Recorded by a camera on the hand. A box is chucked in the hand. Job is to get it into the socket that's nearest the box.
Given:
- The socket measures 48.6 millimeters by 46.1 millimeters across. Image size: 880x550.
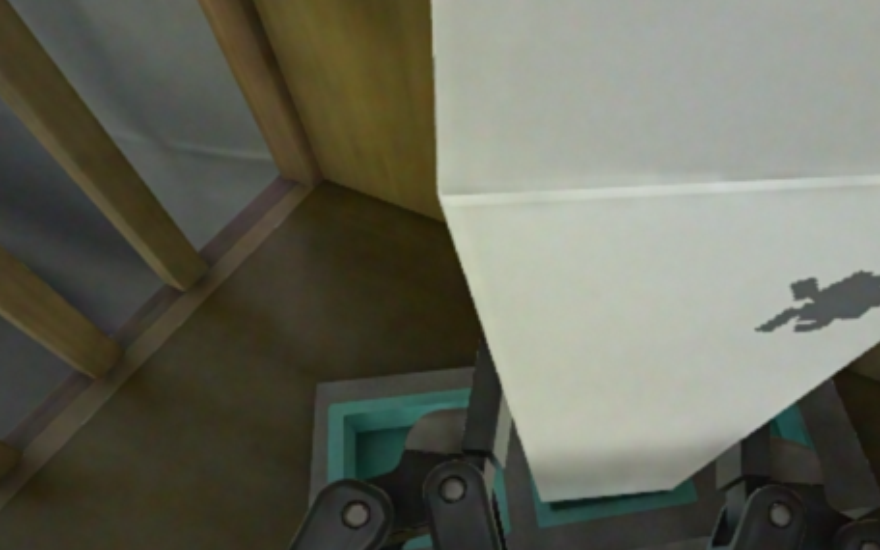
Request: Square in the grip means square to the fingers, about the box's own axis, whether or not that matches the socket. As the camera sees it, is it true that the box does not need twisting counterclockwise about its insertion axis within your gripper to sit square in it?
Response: Yes
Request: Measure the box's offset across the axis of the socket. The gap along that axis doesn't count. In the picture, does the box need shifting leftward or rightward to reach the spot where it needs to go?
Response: It needs shifting rightward.
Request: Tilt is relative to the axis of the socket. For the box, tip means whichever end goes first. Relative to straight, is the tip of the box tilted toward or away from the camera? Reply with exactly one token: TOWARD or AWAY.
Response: AWAY
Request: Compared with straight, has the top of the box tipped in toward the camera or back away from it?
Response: It has tipped 10 degrees in toward the camera.
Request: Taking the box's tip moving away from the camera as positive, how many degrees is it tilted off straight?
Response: 10°
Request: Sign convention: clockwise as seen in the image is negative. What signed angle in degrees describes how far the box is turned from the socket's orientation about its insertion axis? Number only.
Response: -4
